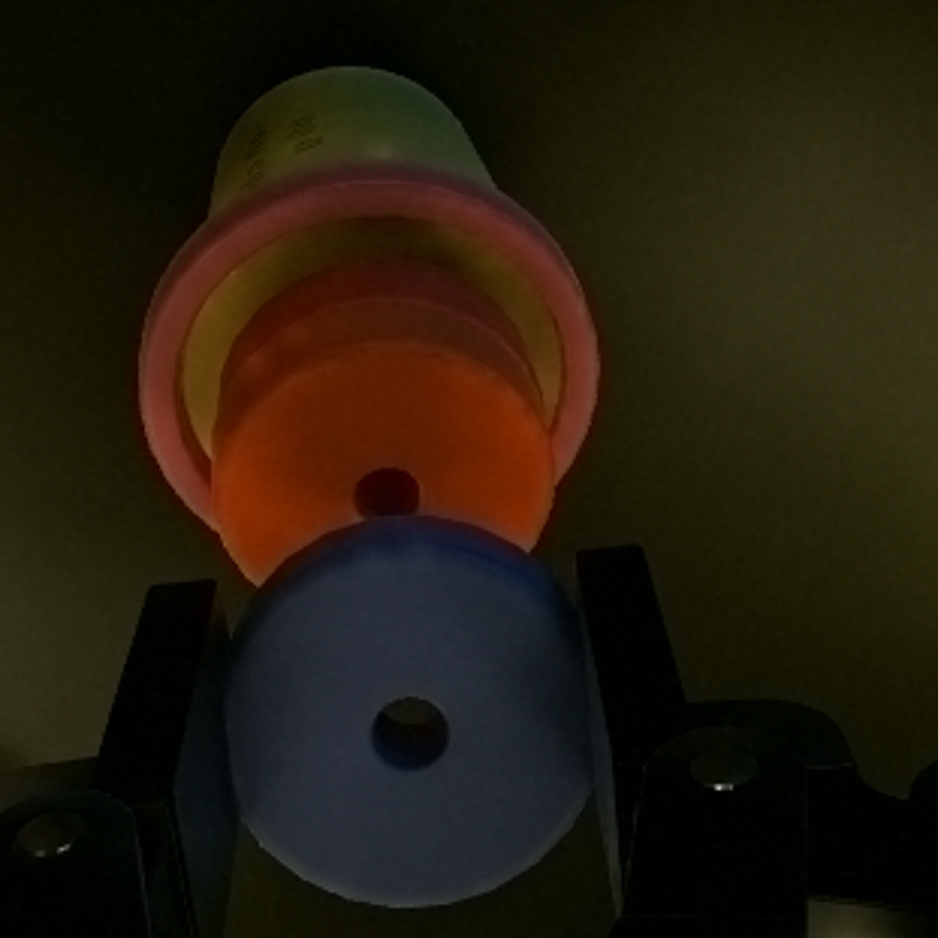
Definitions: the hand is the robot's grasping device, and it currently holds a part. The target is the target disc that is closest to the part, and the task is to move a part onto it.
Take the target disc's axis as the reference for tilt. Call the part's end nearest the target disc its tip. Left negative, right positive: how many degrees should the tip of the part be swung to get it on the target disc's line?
-4°

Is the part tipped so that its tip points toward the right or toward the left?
Its tip points toward the right.

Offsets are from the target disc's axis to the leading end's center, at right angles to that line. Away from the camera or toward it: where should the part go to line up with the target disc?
Toward it

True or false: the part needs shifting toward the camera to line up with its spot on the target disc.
True

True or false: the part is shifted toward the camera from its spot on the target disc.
False

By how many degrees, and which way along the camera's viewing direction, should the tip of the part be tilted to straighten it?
19° toward the camera

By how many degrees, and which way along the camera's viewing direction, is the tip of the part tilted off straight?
19° away from the camera
